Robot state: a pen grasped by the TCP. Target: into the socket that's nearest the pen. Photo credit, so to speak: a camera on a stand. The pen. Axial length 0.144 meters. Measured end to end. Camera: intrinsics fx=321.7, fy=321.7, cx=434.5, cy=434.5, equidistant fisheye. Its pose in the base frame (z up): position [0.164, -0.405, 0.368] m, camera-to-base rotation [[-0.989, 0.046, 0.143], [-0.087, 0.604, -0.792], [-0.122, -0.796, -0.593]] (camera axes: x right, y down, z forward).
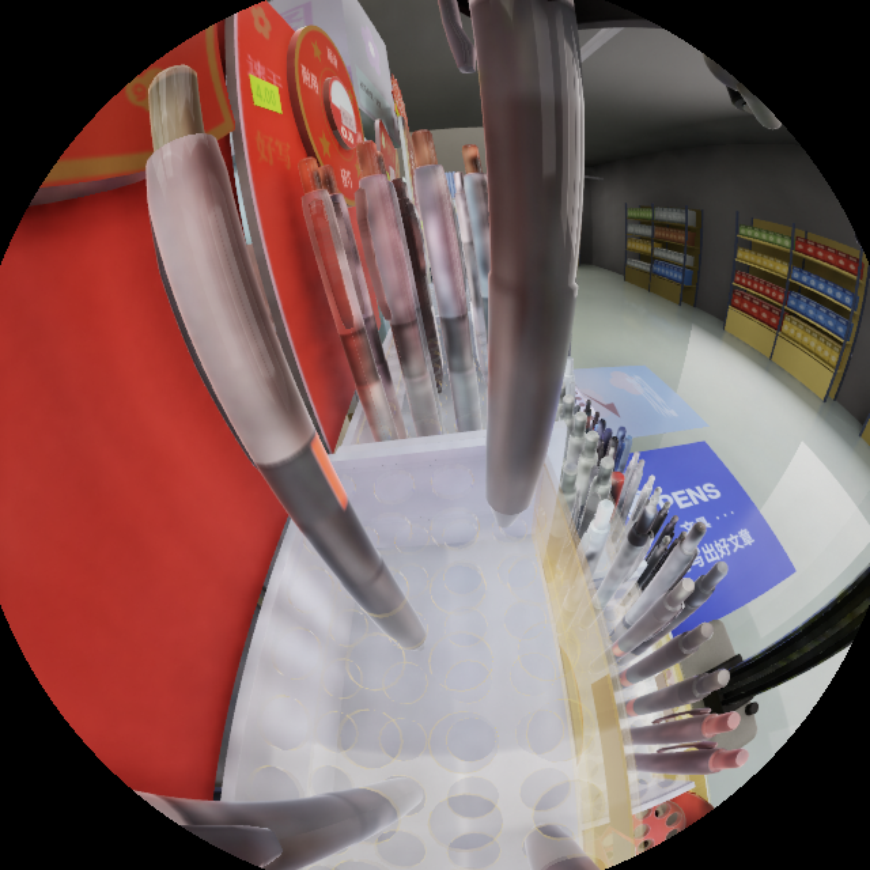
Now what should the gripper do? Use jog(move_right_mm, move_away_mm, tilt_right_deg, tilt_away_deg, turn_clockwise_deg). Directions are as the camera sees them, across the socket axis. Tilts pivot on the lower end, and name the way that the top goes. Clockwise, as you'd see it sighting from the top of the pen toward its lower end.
jog(4.5, 3.8, -4, 10, 0)

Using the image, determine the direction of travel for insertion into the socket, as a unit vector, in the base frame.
[0.00, 0.00, -1.00]

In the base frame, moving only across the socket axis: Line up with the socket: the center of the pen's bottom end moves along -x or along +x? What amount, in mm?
-x, 5 mm
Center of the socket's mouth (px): [522, 518]
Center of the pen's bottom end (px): [504, 522]
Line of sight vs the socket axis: 38.3°
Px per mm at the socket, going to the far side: 3.1
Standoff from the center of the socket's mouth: 2 mm
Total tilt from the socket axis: 10.4°
